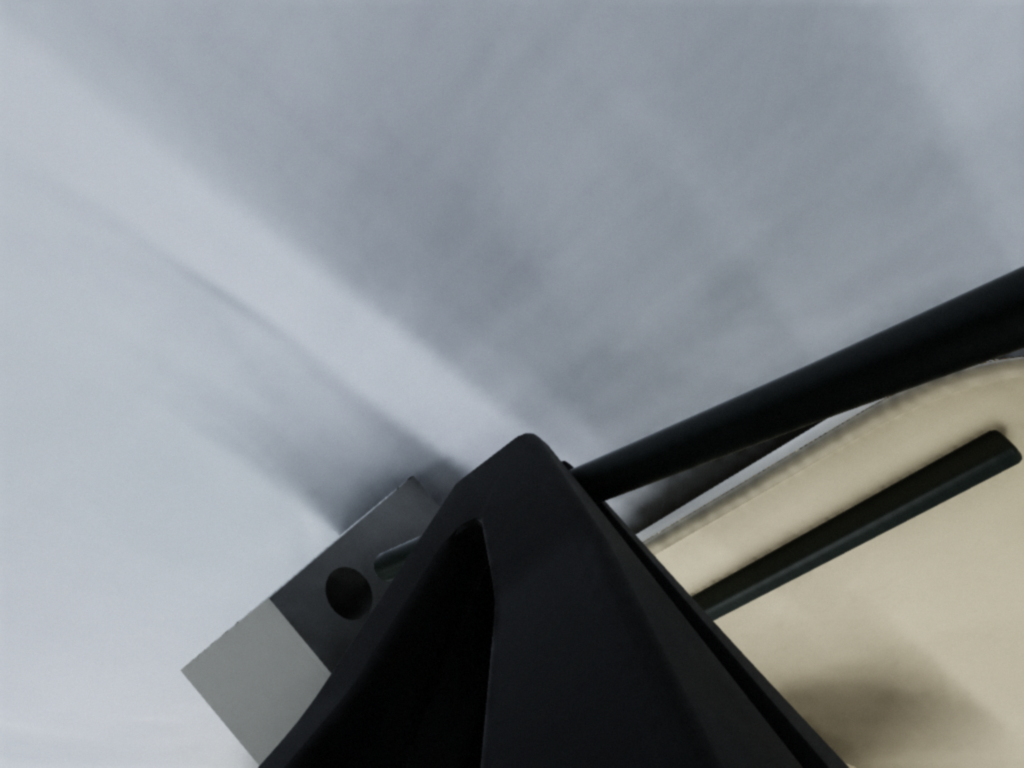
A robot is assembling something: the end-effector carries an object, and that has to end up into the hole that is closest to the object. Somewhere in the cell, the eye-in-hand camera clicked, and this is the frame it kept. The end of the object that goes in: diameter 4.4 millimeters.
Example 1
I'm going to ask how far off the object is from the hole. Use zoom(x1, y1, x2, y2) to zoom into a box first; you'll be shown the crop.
zoom(270, 520, 410, 660)
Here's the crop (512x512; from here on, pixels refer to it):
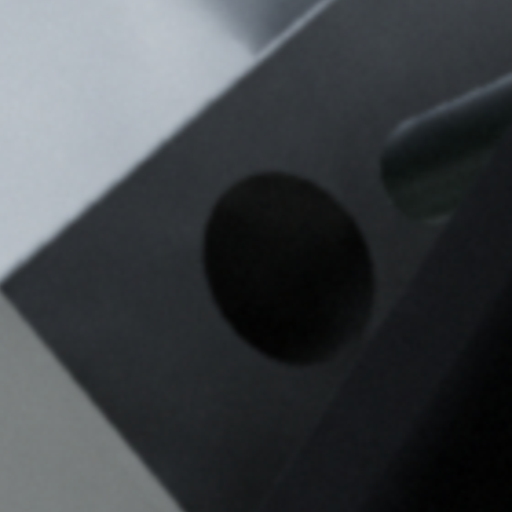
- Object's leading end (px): [413, 175]
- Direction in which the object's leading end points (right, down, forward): [-0.68, 0.41, 0.60]
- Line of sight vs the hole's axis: 42.0 deg
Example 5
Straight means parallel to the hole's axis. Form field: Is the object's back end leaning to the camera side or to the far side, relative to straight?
The back end leans 11.8° to the camera side.
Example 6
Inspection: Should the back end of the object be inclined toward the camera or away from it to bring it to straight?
The back end should be inclined 11.8° away from the camera.
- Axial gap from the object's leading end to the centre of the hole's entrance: 4.9 mm
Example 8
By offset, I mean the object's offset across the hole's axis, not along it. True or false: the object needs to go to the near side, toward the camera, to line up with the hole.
True
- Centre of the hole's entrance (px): [291, 266]
